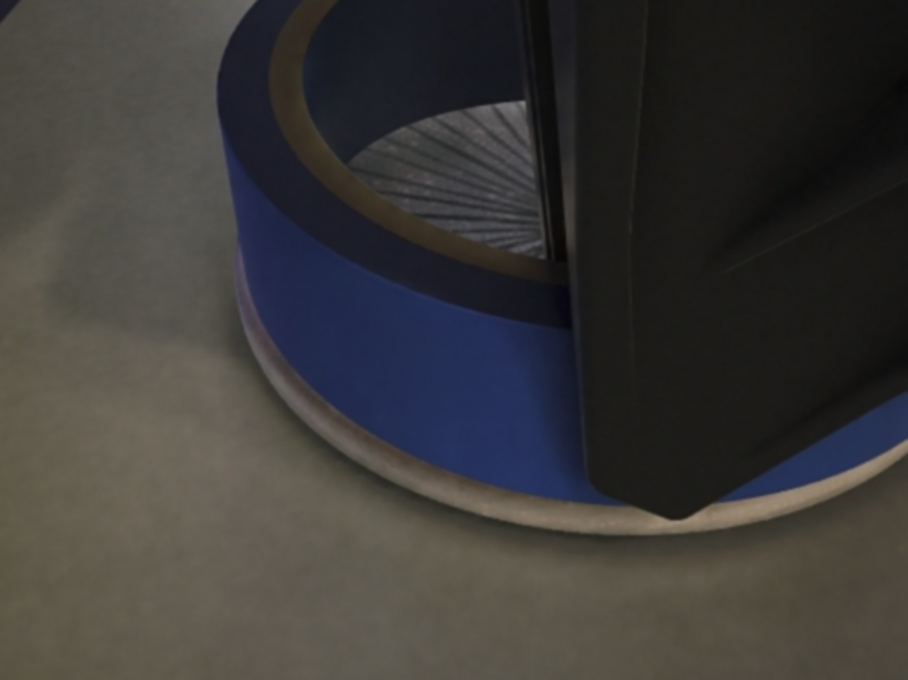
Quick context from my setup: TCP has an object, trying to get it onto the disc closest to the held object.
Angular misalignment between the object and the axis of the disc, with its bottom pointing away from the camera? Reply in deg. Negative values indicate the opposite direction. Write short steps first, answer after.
If it were straight, the object would be seen about 54° from end-on
It's seen about 53° from end-on
Its upper end leans 54 - 53 = 1° toward the camera, so its bottom points away from the camera
Final answer: 1
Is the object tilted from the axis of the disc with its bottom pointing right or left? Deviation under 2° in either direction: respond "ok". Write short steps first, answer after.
Bottom at (598, 215)
10 mm back along its center line: (604, 153)
If it were straight, that would be at (603, 153)
The difference has a component of 0.2 px right
At about 7.9 px/mm, that's 0.2 / 7.9 = 0.0 mm
Its upper end leans asin(0.0 / 10) = 0° that way
Final answer: ok
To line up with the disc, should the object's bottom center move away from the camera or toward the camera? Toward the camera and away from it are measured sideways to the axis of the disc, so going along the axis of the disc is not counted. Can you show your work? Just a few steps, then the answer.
Bottom at (598, 215), disc at (595, 222)
Gap along the axis ≈ 8.0 mm
Pushed straight on, it lands at (595, 262)
Its miss has a component of 40.0 px toward the camera
Scale that way ≈ 4.33 px/mm
Offset = 40.0 / 4.33 = 9.2 mm
Final answer: away
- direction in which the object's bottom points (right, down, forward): [0.05, 0.76, 0.65]
